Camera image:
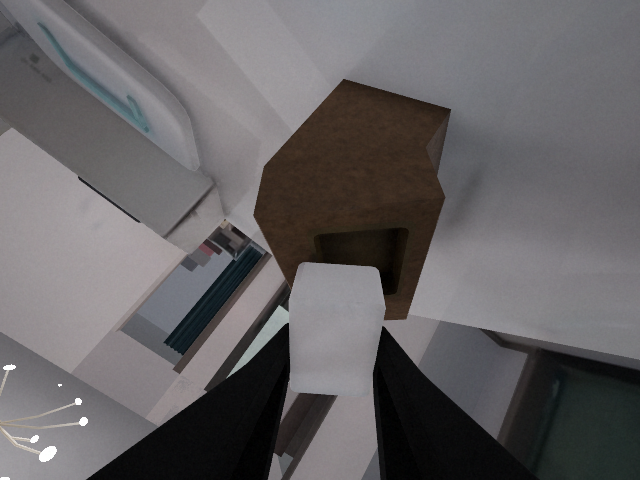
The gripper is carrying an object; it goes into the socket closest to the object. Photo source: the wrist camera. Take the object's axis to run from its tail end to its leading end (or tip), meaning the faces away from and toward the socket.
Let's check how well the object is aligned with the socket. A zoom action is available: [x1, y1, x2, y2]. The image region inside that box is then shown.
[180, 180, 440, 440]
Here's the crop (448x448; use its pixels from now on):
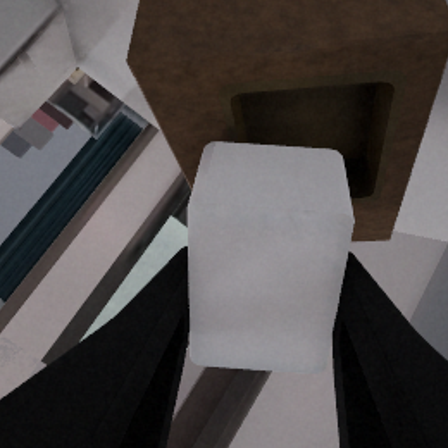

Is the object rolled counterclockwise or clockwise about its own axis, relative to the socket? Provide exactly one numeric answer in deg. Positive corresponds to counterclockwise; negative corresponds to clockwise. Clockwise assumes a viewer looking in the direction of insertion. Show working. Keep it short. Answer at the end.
Across its leading end, its midline runs from x=201, y=222 to x=330, y=232
Matched to the socket, that would run from x=202, y=228 to x=330, y=225
So it's rolled about 8° clockwise
Final answer: -8

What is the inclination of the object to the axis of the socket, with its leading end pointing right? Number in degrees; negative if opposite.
2

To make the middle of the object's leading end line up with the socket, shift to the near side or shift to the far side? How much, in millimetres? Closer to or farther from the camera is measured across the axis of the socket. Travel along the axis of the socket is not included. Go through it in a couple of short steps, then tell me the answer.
Leading end at x=265, y=227, socket at x=310, y=155
Gap along the axis ≈ 14.3 mm
Pushed straight in, it lands at x=264, y=178
Its miss has a component of 20.1 px to the far side
Scale that way ≈ 1.82 px/mm
Offset = 20.1 / 1.82 = 11.0 mm
Final answer: 11.0 mm to the near side

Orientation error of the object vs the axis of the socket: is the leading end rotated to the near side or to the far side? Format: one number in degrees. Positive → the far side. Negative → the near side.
24

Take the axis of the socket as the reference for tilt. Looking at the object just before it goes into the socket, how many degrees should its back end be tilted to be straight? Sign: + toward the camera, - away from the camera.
-24°

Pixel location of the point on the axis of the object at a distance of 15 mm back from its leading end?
x=262, y=273

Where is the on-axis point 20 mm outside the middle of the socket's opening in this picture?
x=317, y=230

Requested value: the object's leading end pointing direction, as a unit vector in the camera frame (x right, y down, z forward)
[0.09, -0.49, 0.87]
